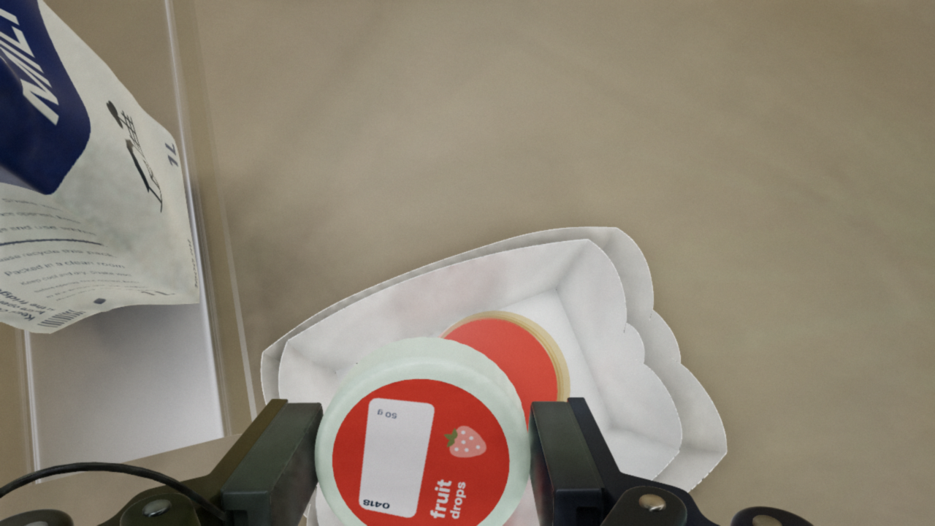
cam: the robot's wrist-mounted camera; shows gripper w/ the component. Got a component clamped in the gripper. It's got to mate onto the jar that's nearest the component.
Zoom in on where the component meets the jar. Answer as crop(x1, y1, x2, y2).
crop(240, 76, 690, 526)
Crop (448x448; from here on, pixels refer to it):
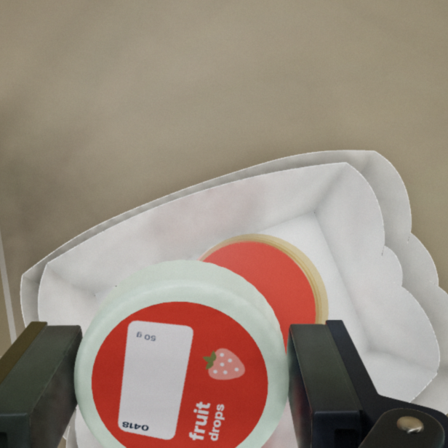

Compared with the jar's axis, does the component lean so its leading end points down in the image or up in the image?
Up

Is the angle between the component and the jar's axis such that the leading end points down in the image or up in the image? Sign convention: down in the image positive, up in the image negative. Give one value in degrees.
-25

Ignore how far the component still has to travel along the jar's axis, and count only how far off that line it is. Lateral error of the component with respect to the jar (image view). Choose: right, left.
Left

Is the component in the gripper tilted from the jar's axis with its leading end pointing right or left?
Right

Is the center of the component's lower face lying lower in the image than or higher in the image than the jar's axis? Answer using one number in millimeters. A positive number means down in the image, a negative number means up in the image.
14.2

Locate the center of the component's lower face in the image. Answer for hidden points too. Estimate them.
[185, 353]

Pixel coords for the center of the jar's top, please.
[256, 306]

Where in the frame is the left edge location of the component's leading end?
[87, 349]

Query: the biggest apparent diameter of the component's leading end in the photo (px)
196

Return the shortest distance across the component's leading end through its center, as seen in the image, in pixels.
182

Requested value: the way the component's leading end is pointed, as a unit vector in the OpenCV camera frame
[0.00, -0.17, 0.98]

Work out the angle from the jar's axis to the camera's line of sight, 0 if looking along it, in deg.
9

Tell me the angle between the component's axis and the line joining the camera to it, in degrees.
27

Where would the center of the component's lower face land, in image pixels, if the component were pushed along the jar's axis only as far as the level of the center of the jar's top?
[184, 352]
